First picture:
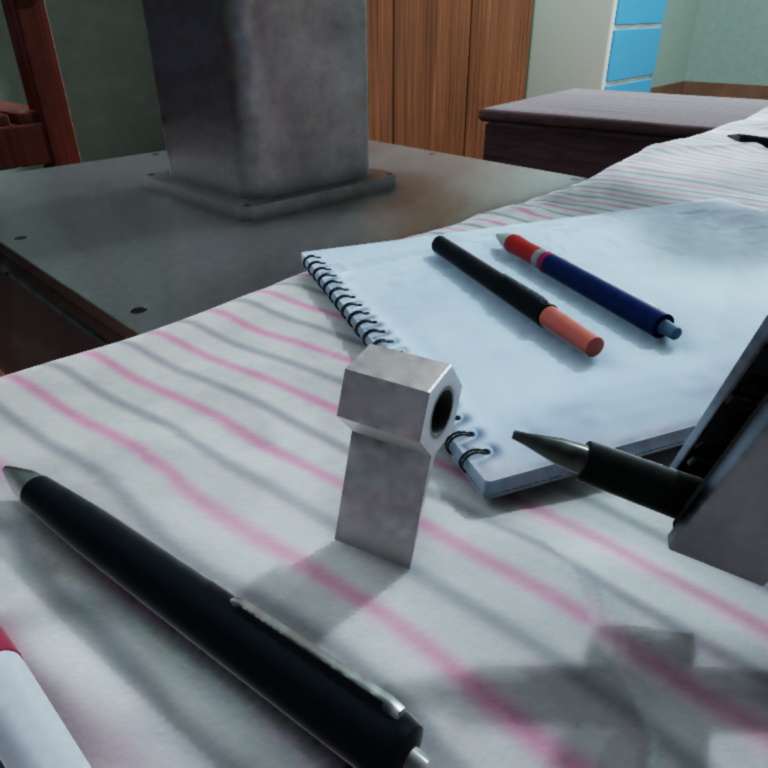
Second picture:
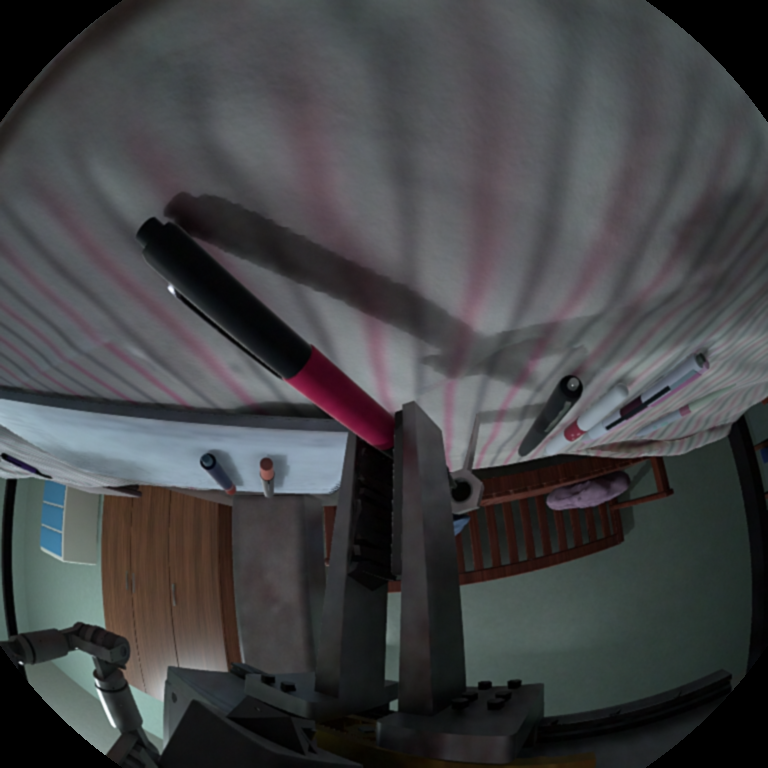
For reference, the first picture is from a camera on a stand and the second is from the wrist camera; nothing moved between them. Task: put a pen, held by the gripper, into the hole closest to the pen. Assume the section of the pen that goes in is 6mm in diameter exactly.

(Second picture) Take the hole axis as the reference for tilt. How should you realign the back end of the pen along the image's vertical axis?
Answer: Tilt it down
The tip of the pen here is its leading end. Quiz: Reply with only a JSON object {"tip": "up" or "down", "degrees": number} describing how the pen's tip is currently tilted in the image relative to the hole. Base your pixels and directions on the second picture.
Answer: {"tip": "down", "degrees": 13}
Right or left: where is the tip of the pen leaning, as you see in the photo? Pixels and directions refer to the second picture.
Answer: right
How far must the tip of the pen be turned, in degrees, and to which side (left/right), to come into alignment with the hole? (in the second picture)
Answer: 15 degrees, left
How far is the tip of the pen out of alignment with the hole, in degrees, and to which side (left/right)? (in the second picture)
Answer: 15 degrees, right
